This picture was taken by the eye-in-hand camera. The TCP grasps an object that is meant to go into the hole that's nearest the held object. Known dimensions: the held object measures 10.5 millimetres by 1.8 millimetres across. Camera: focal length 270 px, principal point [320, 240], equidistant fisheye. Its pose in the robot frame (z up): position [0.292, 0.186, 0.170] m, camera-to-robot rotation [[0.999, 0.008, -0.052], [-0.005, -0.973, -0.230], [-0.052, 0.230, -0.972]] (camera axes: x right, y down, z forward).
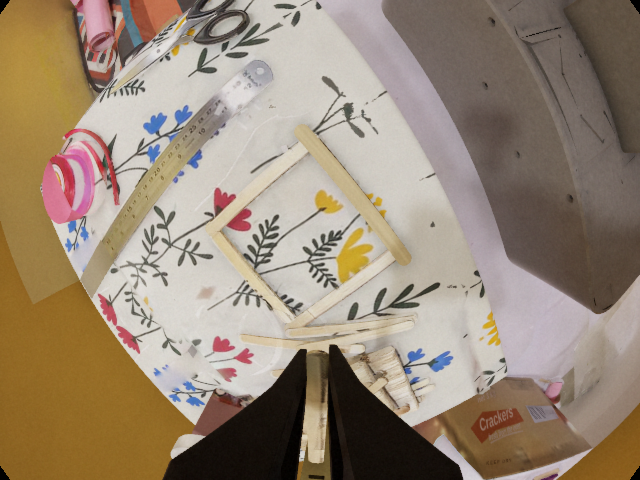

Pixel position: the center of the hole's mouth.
[316, 477]
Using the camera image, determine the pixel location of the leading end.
[316, 462]
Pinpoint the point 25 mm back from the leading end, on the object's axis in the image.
[316, 449]
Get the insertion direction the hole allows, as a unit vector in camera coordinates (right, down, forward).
[0.00, 0.97, 0.23]
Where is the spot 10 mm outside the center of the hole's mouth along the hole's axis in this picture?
[316, 471]
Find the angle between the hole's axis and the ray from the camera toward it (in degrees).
26
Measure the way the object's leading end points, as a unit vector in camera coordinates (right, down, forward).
[-0.02, 0.93, 0.37]
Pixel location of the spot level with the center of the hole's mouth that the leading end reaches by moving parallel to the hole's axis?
[316, 474]
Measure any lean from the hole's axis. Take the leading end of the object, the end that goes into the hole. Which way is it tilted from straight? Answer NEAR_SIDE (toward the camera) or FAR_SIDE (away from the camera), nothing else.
FAR_SIDE
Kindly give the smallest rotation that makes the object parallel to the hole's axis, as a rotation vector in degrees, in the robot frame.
[-9, 0, 2]
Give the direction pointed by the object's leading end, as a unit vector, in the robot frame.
[-0.03, -0.99, -0.15]
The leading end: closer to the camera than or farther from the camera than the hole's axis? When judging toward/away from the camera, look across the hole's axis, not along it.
Farther
